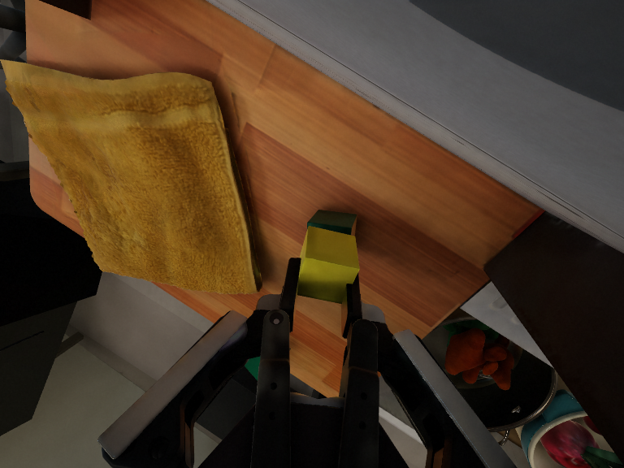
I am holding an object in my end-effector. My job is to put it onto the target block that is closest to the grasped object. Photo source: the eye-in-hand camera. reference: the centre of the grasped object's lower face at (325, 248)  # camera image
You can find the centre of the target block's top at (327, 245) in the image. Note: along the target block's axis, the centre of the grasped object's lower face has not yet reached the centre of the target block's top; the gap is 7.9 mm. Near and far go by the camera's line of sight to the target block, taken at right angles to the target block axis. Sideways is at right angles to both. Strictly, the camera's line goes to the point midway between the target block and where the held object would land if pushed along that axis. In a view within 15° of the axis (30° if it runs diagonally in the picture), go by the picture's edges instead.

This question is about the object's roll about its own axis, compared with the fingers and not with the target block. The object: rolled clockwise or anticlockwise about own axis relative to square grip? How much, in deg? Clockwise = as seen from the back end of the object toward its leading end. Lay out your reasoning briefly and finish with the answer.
Across its leading end, its midline runs from (303, 243) to (348, 253)
Square in the fingers, that would run from (302, 246) to (348, 251)
So it's rolled about 9° clockwise
Answer: clockwise, 9 degrees

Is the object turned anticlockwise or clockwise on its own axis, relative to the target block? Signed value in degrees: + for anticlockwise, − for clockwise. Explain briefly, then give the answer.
Across its leading end, its midline runs from (303, 243) to (348, 253)
Matched to the target block, that would run from (302, 248) to (349, 249)
So it's rolled about 13° clockwise
Answer: -13

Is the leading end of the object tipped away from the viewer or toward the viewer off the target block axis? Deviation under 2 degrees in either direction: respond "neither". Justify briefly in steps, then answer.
Leading end at (325, 248)
20 mm back along its center line: (325, 270)
If it were straight, that would be at (317, 263)
The difference has a component of 3.6 px away from the viewer
At about 1.5 px/mm, that's 3.6 / 1.5 = 2.4 mm
Its back end leans asin(2.4 / 20) = 7° that way, so its leading end points toward the viewer
Answer: toward

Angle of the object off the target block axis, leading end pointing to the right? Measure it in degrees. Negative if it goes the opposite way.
-17

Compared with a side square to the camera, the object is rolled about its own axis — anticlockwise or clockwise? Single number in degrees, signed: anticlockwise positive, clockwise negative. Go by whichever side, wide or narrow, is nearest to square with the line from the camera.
-15
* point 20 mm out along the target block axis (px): (320, 259)
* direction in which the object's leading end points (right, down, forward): [0.05, -0.58, 0.81]
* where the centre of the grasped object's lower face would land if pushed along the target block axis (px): (328, 243)
